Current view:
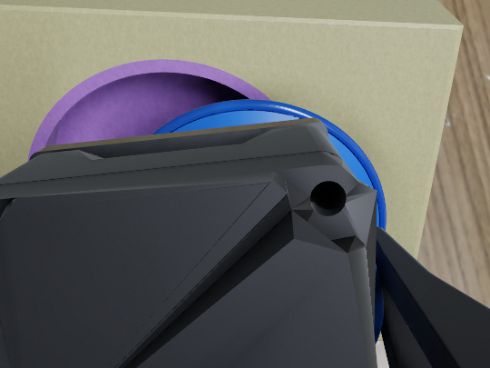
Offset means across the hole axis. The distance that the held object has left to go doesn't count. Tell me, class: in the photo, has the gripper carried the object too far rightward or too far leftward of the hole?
It has carried it too far rightward.
